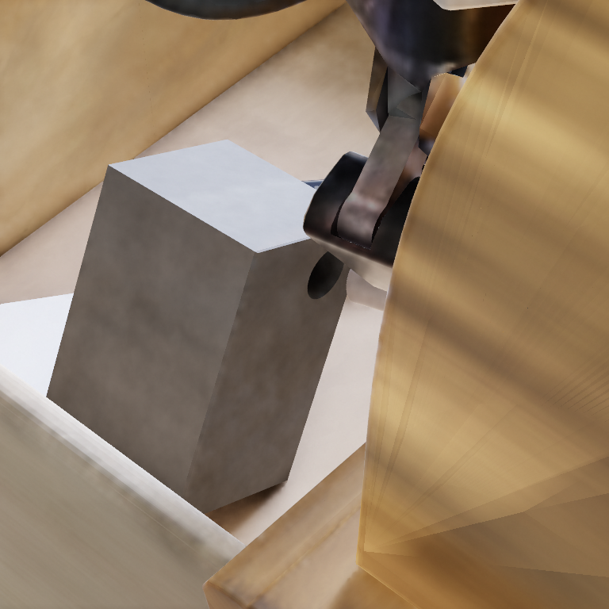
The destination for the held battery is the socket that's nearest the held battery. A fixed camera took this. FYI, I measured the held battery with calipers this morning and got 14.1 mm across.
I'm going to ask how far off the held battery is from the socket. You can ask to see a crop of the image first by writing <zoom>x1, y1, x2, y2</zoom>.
<zoom>260, 180, 410, 330</zoom>
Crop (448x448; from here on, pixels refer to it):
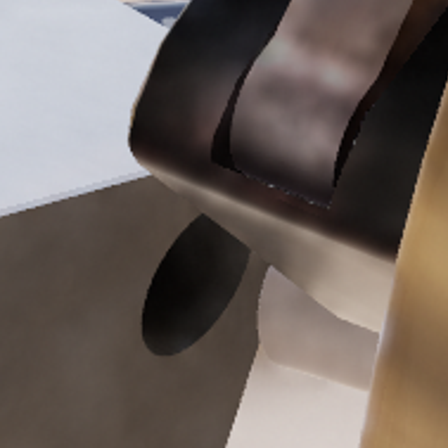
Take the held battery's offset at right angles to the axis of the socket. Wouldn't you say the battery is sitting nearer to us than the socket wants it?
Yes
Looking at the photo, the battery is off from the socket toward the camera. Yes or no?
Yes
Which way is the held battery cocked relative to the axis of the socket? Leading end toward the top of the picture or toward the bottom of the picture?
Down
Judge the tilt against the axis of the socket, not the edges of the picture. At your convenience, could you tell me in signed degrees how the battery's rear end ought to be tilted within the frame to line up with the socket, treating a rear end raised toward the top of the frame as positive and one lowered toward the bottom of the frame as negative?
-12°
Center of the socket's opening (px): [197, 279]
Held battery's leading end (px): [285, 288]
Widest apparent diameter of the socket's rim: 172 px
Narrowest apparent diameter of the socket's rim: 79 px
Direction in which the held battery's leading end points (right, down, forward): [-0.83, -0.26, 0.50]
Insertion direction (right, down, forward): [-0.76, -0.45, 0.46]
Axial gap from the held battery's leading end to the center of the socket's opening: 11 mm
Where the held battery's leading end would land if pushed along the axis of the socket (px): [193, 235]
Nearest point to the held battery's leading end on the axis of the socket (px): [288, 333]
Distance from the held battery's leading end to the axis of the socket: 6 mm
